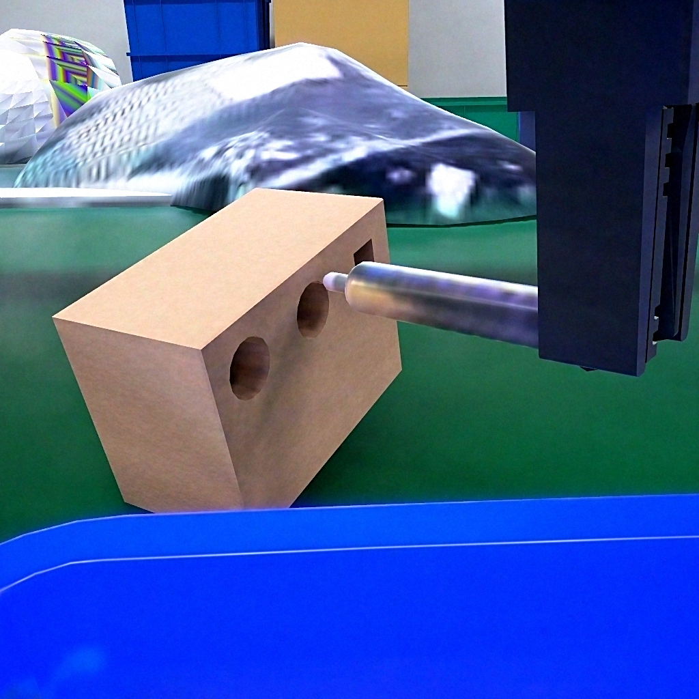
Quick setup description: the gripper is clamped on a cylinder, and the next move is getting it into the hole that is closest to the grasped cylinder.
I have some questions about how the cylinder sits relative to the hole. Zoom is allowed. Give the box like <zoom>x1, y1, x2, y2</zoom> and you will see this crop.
<zoom>240, 150, 510, 420</zoom>
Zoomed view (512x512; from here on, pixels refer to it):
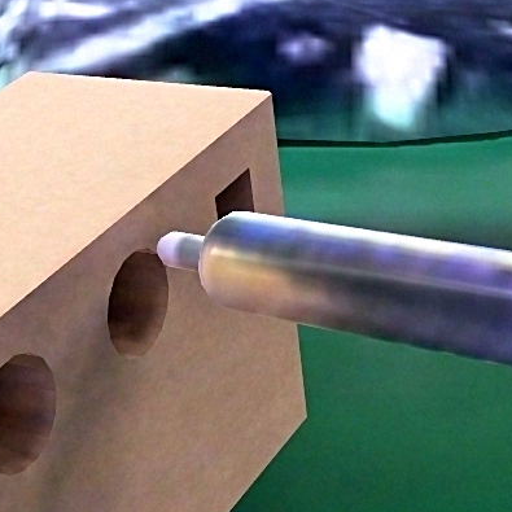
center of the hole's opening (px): (139, 304)
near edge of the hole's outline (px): (108, 300)
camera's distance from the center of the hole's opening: 16.3 cm

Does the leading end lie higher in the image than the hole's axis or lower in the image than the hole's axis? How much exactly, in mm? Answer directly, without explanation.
6.8 mm higher

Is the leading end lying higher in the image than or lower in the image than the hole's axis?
higher

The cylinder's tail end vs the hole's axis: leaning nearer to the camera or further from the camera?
nearer

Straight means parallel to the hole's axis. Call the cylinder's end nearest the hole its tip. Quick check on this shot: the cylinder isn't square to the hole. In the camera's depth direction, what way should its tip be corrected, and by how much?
Toward the camera, 10.0°
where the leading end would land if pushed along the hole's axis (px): (148, 245)
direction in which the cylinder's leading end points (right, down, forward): [-0.76, -0.19, 0.62]
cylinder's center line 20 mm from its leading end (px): (306, 272)
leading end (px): (164, 247)

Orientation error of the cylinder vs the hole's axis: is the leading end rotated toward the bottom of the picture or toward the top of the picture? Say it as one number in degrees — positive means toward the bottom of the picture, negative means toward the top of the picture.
-1.5
